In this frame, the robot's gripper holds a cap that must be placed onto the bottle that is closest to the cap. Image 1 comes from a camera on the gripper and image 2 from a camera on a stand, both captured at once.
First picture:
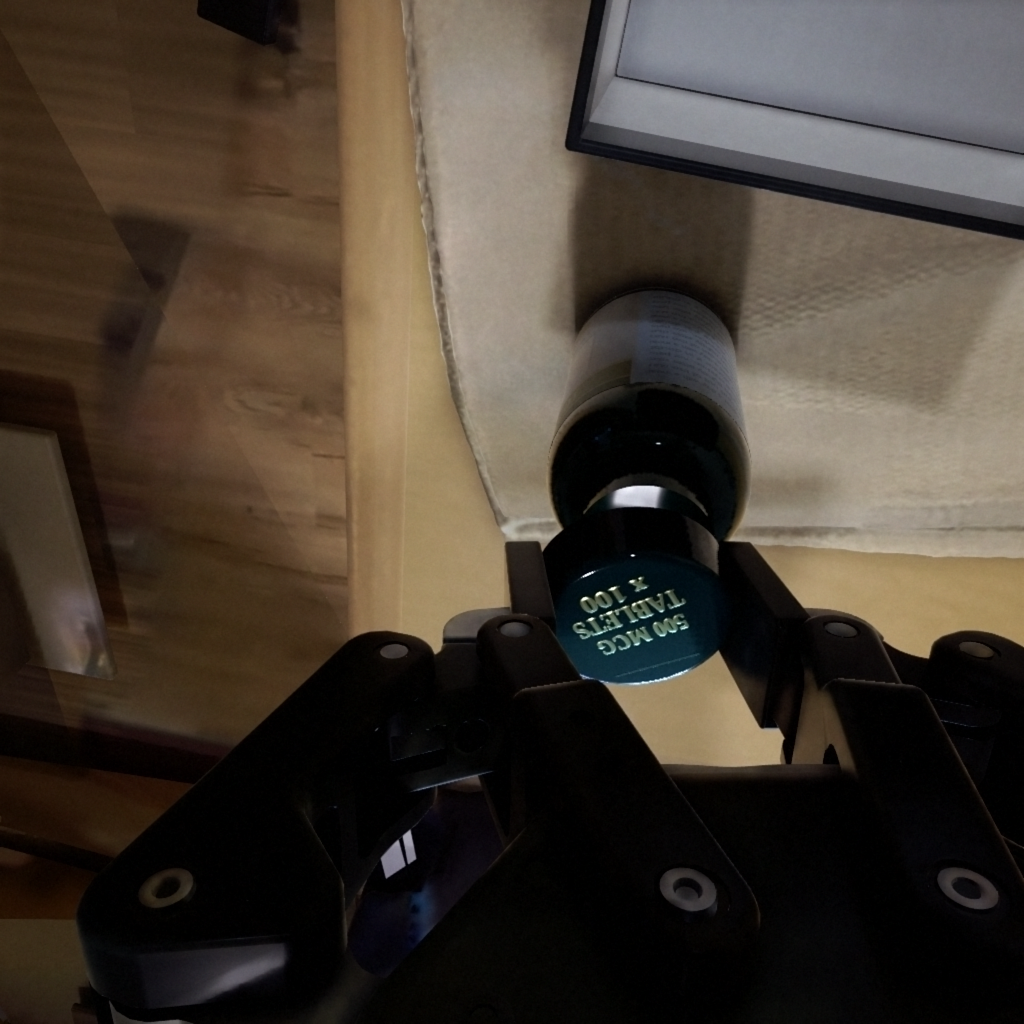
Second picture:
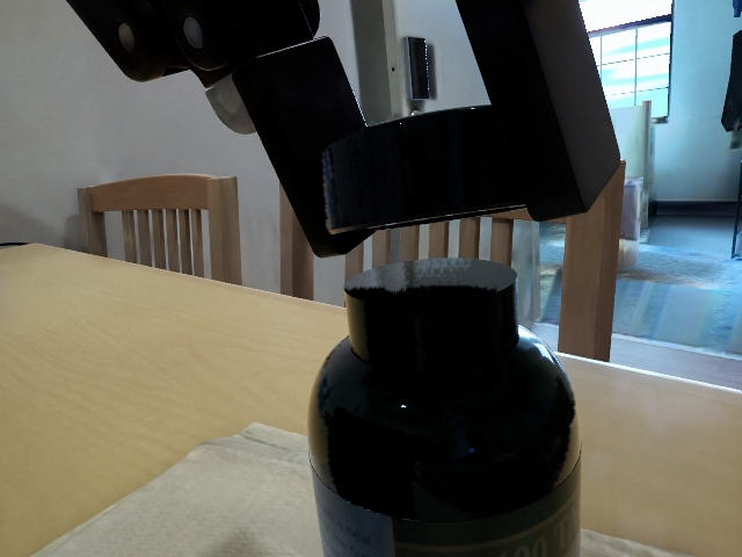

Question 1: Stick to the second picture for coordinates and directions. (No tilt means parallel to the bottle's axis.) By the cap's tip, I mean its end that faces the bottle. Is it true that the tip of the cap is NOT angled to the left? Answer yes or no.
yes
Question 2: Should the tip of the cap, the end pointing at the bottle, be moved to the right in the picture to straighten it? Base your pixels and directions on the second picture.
No
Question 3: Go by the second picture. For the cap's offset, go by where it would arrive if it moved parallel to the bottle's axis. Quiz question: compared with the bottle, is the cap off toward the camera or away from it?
Toward it
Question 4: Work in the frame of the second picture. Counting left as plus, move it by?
3 mm
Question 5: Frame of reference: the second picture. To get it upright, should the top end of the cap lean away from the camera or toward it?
toward
